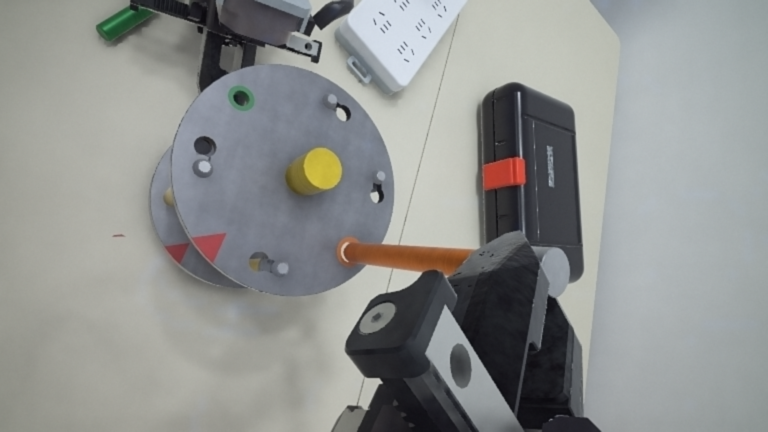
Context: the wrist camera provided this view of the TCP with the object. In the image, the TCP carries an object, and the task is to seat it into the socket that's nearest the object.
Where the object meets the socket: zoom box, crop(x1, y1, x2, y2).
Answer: crop(310, 210, 410, 310)
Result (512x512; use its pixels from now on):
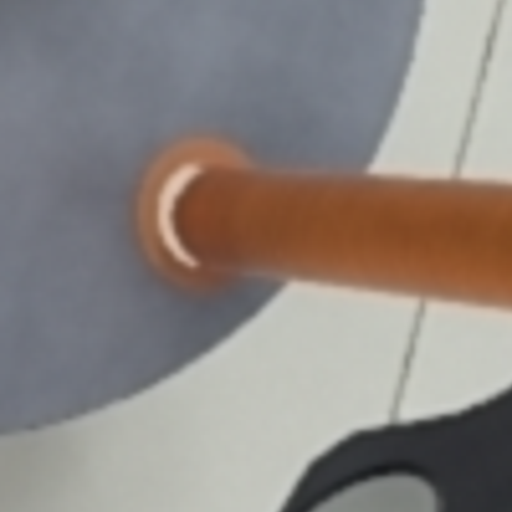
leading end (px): [202, 216]
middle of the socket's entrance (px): [205, 214]
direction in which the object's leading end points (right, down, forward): [-0.56, 0.03, 0.83]
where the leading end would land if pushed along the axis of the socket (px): [192, 216]
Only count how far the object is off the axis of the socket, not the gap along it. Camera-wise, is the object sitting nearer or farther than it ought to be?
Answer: nearer
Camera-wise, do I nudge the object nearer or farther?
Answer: farther
